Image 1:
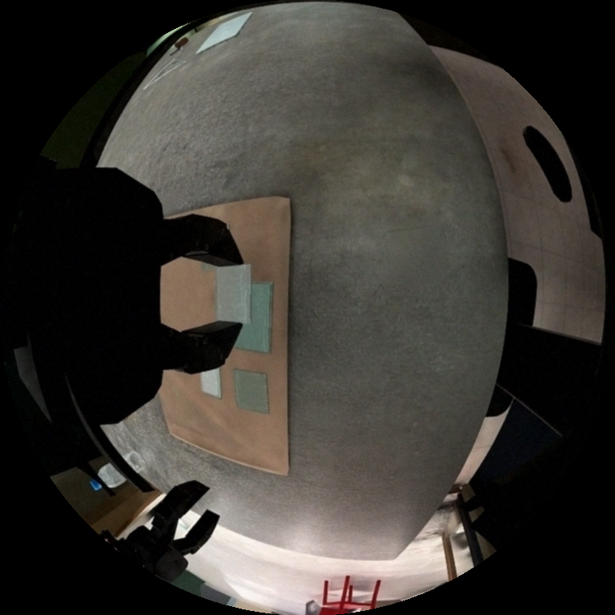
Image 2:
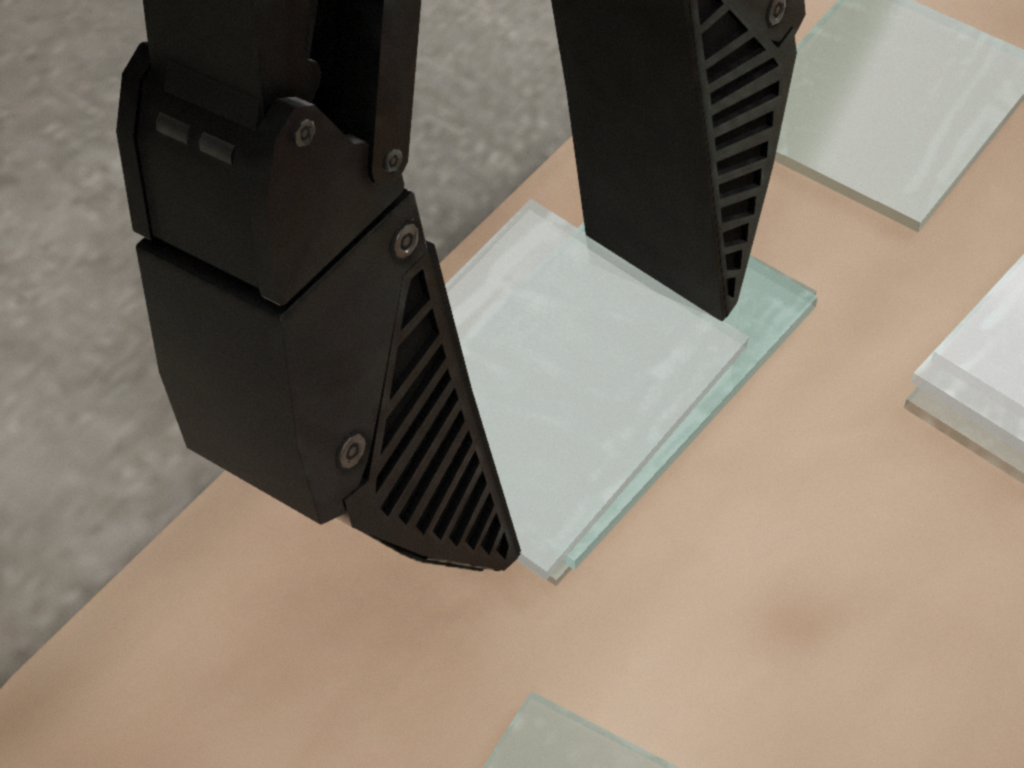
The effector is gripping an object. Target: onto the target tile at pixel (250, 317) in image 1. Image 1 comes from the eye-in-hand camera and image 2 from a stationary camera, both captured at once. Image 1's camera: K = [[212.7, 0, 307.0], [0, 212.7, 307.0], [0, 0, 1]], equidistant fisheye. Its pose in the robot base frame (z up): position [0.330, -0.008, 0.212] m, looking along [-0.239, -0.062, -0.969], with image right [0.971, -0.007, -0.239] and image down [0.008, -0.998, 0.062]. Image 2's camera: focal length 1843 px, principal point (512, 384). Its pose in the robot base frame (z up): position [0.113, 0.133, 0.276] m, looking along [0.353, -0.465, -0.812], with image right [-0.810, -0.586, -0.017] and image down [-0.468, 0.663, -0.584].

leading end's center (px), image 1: (233, 293)
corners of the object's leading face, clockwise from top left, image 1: (217, 267), (252, 264), (252, 323), (217, 320)
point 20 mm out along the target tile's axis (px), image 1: (240, 319)
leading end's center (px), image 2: (537, 383)
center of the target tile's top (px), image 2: (601, 357)
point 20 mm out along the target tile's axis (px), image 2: (603, 287)
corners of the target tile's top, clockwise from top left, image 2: (371, 422), (623, 180), (820, 295), (575, 563)
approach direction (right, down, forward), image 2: [0.02, 0.58, 0.81]
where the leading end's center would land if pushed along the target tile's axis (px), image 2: (538, 468)
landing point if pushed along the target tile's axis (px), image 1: (245, 293)

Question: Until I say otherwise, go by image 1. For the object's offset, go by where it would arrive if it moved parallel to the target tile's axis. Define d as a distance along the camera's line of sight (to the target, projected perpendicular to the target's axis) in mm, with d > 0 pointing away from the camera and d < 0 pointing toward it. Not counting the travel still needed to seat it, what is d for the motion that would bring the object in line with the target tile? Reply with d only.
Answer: -1.9

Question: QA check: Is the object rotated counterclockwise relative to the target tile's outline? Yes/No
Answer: Yes

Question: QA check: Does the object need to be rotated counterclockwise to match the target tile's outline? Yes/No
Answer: No

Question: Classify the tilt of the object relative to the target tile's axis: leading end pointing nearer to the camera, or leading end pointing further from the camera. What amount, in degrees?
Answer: nearer, 4.5°

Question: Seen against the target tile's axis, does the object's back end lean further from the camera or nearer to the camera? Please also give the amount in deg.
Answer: further, 4.5°

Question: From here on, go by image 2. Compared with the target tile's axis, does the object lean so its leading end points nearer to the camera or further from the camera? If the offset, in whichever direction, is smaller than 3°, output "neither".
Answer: neither

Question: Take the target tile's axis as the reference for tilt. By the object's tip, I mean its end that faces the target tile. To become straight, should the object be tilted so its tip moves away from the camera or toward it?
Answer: It should be tilted so its tip moves toward the camera.
